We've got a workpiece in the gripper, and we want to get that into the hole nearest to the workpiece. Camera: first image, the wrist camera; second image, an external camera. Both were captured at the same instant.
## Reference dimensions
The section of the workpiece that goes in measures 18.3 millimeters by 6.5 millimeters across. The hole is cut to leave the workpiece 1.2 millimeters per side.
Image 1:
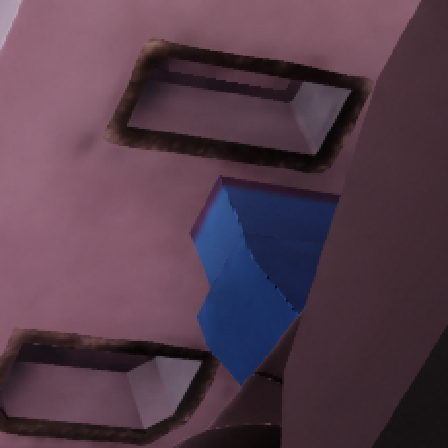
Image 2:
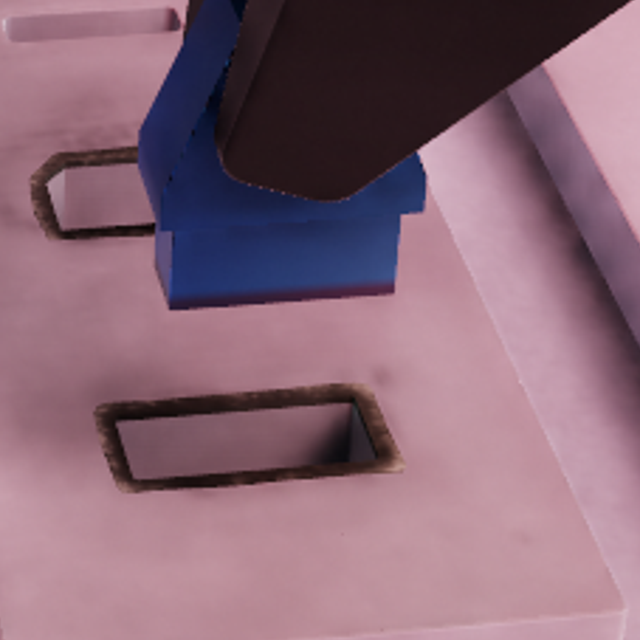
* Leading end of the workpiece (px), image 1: [297, 218]
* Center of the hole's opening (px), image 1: [241, 109]
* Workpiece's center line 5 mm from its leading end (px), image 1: [315, 259]
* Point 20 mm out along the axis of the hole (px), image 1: [307, 257]
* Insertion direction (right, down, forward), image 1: [-0.25, -0.56, 0.79]
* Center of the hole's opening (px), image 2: [245, 437]
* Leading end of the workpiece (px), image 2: [273, 279]
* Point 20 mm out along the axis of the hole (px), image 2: [259, 239]
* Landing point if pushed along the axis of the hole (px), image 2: [261, 450]
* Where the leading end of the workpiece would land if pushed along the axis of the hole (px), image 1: [240, 92]
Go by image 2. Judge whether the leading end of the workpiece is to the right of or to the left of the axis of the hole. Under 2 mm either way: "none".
none
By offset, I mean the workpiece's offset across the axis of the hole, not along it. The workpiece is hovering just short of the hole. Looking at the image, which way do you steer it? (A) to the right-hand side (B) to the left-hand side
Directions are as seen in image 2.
B
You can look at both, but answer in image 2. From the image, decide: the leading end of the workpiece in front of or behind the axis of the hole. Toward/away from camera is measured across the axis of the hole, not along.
In front
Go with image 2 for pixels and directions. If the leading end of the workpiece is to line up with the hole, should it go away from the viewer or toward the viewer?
Away
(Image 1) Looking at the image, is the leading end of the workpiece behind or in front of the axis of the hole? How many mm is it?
2 mm in front
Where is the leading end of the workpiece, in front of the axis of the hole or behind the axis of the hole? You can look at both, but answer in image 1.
In front
